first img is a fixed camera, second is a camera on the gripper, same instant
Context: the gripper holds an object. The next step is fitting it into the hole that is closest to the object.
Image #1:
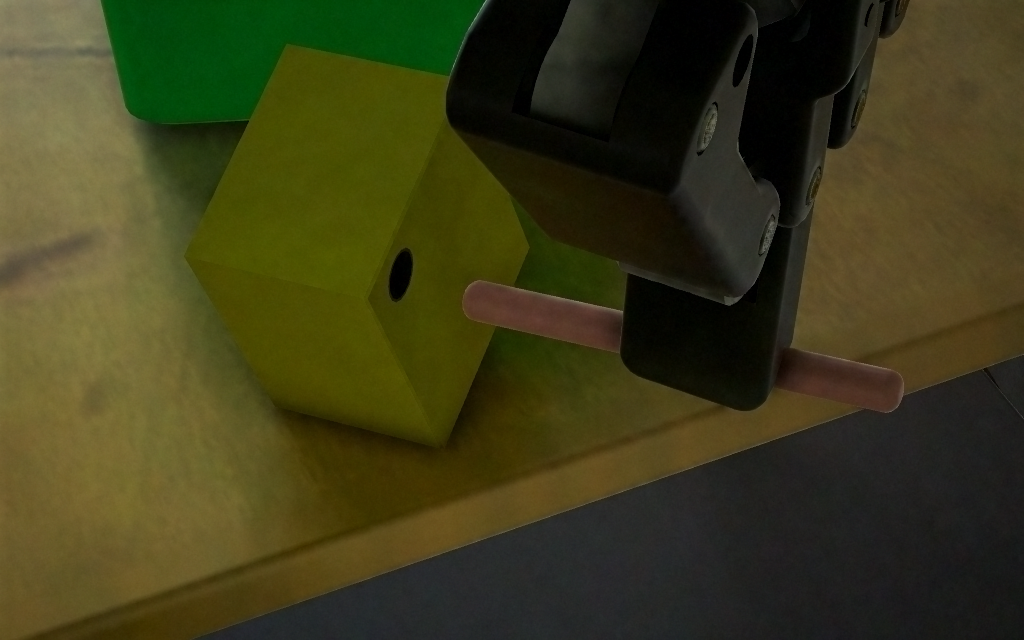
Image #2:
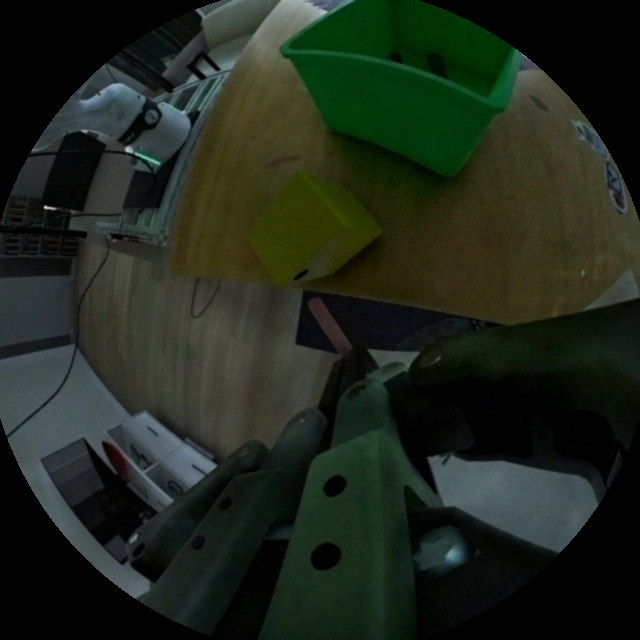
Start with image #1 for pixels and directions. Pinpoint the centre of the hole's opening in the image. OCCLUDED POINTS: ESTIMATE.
[400, 275]
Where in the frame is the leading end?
[466, 298]
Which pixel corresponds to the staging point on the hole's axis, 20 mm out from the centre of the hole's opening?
[524, 303]
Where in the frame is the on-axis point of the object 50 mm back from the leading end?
[792, 369]
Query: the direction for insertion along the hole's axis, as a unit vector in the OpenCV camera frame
[-0.91, -0.21, 0.35]
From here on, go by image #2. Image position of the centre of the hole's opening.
[301, 274]
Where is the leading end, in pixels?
[312, 299]
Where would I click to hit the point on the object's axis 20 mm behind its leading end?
[338, 339]
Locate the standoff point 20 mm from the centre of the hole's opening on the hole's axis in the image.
[327, 313]
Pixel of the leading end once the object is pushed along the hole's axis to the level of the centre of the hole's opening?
[297, 277]
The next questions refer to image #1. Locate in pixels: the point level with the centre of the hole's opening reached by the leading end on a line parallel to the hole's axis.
[394, 281]
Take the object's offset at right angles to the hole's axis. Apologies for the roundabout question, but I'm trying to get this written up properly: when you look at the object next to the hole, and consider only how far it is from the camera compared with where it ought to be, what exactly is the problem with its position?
It's too close to the camera
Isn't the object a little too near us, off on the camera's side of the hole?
Yes
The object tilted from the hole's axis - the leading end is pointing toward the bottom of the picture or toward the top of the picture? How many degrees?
down, 1°
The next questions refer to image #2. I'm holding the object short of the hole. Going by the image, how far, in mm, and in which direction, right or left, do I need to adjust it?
2.0 mm, right
